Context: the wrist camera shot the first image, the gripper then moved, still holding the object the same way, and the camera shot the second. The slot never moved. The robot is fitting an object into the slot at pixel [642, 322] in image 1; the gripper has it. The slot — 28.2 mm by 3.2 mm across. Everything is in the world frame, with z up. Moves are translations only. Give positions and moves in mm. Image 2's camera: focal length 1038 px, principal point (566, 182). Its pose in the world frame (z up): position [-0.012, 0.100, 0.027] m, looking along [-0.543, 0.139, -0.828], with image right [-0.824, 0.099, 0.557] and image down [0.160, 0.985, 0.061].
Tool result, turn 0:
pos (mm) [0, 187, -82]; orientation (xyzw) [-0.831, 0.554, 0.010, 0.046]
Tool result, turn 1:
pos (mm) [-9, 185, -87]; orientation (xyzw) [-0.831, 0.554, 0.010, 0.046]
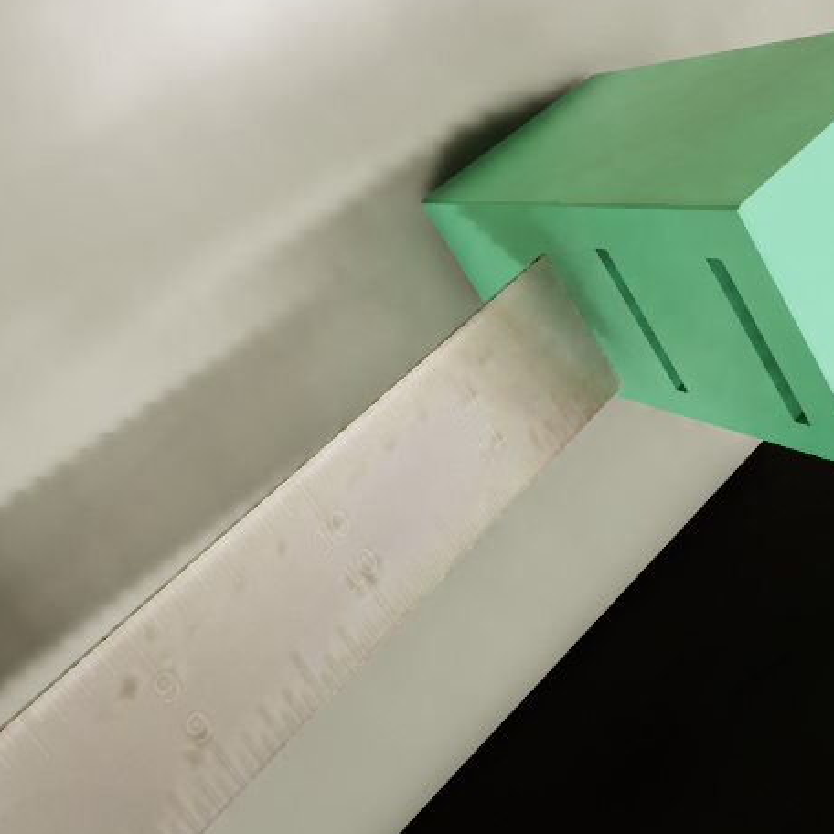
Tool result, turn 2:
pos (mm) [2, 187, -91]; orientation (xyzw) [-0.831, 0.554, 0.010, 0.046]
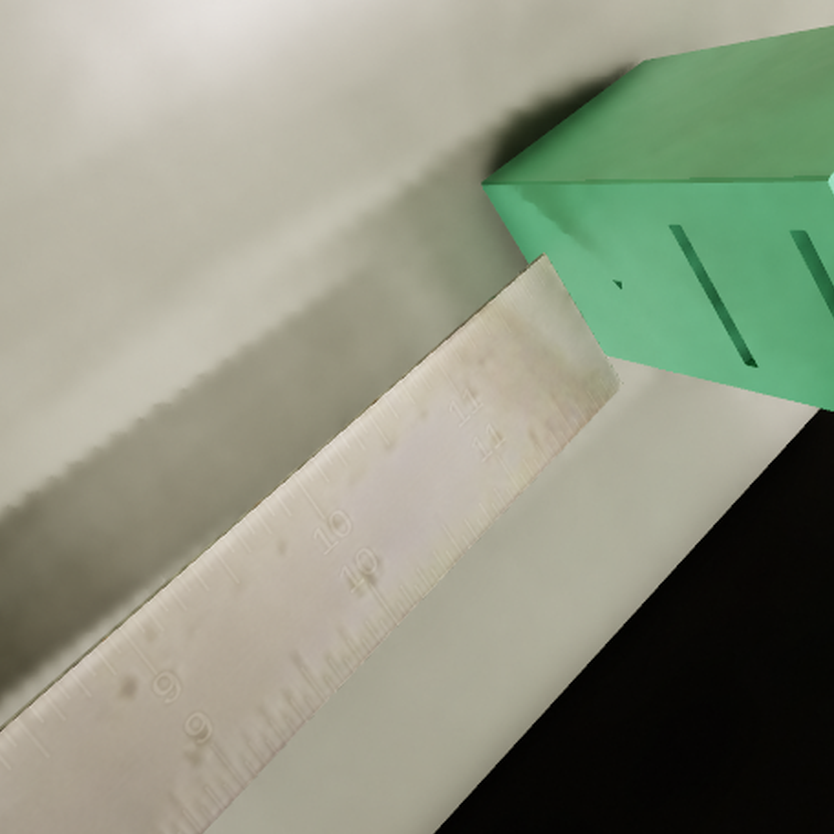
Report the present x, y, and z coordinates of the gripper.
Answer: [2, 187, -91]
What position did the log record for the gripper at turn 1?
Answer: [-9, 185, -87]
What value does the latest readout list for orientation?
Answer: [-0.831, 0.554, 0.010, 0.046]
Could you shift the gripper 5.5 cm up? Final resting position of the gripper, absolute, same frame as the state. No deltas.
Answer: [2, 187, -36]
